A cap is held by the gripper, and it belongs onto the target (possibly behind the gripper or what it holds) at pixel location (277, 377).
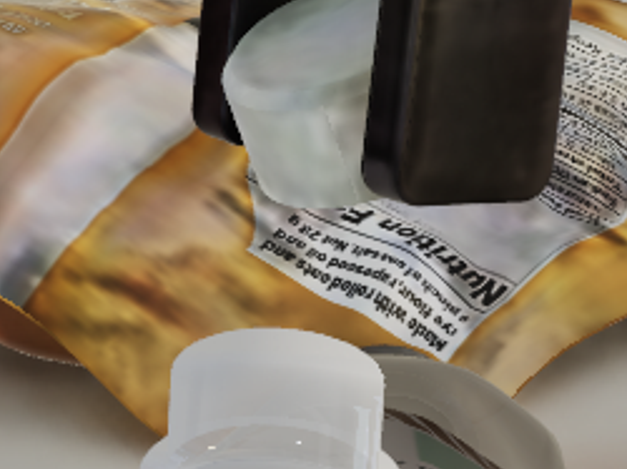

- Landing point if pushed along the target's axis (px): [358, 374]
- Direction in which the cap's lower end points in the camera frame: [0.34, 0.84, 0.43]
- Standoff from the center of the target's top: 29.2 mm
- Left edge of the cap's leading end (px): [257, 173]
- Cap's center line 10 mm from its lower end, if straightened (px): [380, 59]

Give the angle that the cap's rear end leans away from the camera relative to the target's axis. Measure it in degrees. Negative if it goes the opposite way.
-3

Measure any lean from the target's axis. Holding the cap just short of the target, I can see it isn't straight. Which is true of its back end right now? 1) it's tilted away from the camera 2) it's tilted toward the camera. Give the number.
2

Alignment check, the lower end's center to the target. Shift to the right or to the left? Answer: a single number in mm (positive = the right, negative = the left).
-9.0

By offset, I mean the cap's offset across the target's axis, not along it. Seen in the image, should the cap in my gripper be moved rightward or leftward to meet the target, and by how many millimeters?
Leftward, 9.0 mm
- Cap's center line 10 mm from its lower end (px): [346, 65]
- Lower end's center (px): [374, 141]
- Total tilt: 22 deg
